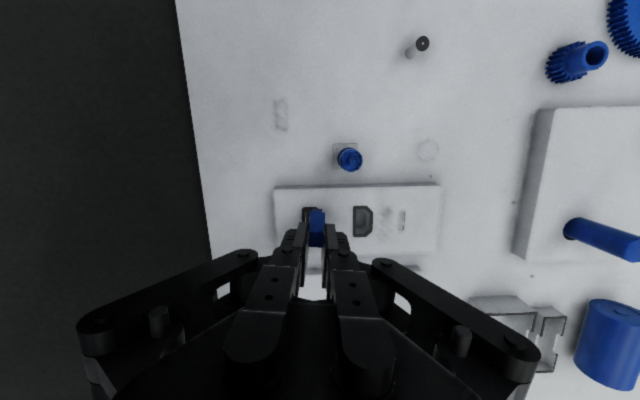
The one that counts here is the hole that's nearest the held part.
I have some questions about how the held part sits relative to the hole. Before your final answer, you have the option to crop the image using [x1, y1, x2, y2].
[260, 170, 360, 270]
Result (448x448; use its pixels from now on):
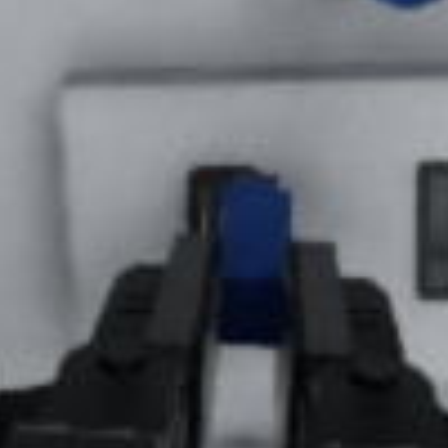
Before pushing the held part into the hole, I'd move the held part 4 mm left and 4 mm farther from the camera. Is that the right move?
No. Swing the held part's rear end 5° closer to the camera, pivoting on its leading end. Twist it 6° counterclockwise, as seen from its rear end. Then make that move, and push it straight in.
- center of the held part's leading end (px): (252, 227)
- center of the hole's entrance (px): (225, 238)
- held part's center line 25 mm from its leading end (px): (251, 305)
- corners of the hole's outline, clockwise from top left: (199, 179), (248, 178), (251, 296), (204, 297)
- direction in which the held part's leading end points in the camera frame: [-0.01, -0.33, 0.94]
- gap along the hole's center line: 6 mm
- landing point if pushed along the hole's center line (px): (252, 214)
